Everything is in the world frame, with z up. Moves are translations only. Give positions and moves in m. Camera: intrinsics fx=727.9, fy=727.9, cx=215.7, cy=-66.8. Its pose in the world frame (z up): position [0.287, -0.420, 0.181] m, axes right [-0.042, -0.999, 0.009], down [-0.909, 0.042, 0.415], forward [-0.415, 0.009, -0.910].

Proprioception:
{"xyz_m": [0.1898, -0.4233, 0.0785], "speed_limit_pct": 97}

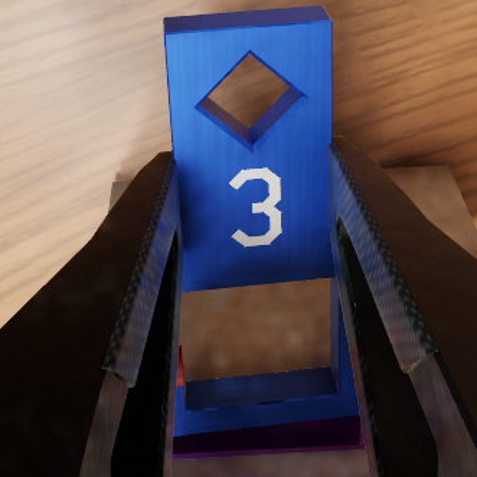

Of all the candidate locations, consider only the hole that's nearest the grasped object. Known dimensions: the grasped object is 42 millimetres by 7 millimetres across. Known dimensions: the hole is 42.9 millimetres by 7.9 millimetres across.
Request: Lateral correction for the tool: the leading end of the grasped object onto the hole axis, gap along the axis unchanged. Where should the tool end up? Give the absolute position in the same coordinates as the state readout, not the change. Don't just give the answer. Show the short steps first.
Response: Now at [0.1898, -0.4233, 0.0785]
Move by [0.0000, 0.0003, 0.0005]
x: 0.1898 + 0.0000 = 0.1898
y: -0.4233 + 0.0003 = -0.4230
z: 0.0785 + 0.0005 = 0.0790
Answer: [0.1898, -0.4230, 0.0790]
